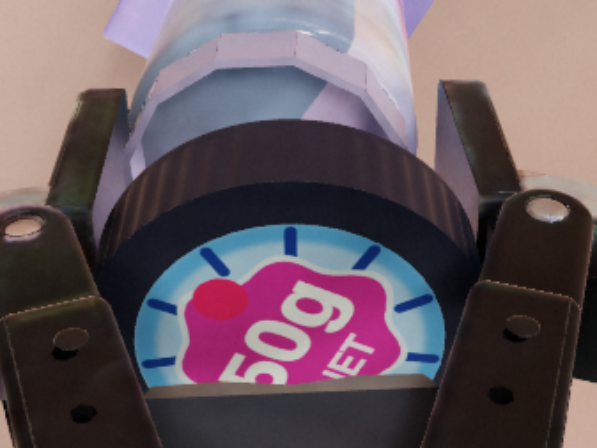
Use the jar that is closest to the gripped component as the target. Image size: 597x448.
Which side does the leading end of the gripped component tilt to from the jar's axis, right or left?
left

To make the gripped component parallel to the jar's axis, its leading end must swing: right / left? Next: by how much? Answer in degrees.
right, 4°

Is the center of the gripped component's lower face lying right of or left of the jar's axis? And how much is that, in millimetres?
right, 5 mm

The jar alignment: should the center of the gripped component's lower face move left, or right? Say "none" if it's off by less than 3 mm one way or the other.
left

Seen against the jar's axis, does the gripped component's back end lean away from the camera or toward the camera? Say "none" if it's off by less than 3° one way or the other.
away

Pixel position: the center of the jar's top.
(267,186)

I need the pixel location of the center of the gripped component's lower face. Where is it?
(289,276)

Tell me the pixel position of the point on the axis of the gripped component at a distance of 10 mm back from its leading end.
(289,327)

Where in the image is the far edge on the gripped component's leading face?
(272,408)

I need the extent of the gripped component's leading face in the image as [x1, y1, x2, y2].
[98, 116, 476, 408]

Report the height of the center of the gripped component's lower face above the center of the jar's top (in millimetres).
24 mm

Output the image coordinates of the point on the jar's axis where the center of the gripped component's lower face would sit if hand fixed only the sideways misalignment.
(255,277)

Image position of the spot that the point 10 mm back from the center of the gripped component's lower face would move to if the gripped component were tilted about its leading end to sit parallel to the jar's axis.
(285,323)

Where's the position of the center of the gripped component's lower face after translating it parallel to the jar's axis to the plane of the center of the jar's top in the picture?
(296,186)
